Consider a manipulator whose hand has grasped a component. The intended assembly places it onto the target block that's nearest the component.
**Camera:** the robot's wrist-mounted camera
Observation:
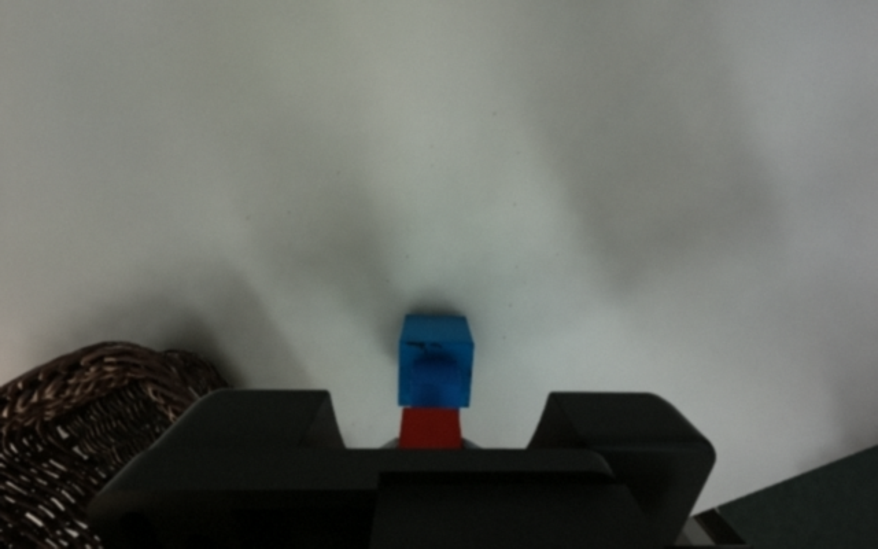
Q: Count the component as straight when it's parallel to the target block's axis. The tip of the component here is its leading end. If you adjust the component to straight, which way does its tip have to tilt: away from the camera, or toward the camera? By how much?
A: Away from the camera, 4 degrees
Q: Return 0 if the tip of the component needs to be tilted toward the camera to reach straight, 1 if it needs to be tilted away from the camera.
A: 1
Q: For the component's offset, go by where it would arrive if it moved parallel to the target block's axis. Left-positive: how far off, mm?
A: 3.4 mm
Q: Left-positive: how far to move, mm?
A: -3.4 mm
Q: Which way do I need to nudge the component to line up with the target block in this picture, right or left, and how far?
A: Right, 3.4 mm
